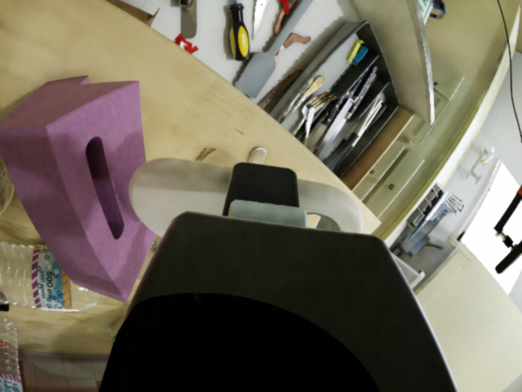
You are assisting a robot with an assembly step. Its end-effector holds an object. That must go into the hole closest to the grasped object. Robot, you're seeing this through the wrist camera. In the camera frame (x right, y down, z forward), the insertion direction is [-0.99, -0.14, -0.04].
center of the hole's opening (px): (106, 194)
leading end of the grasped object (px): (131, 198)
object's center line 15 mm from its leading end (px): (159, 204)
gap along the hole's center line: 8 mm
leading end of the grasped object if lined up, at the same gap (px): (121, 196)
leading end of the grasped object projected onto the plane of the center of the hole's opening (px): (117, 195)
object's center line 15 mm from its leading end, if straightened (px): (160, 203)
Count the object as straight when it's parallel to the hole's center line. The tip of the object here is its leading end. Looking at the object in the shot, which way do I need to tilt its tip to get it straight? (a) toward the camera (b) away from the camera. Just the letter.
a
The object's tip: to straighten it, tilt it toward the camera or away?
Toward, by 2°.
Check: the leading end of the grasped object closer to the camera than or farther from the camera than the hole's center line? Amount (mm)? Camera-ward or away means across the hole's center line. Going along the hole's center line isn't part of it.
10 mm farther
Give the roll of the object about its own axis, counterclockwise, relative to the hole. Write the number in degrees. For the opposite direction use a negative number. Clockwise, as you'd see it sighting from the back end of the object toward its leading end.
6
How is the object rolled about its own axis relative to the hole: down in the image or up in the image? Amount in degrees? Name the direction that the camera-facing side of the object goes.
6° down
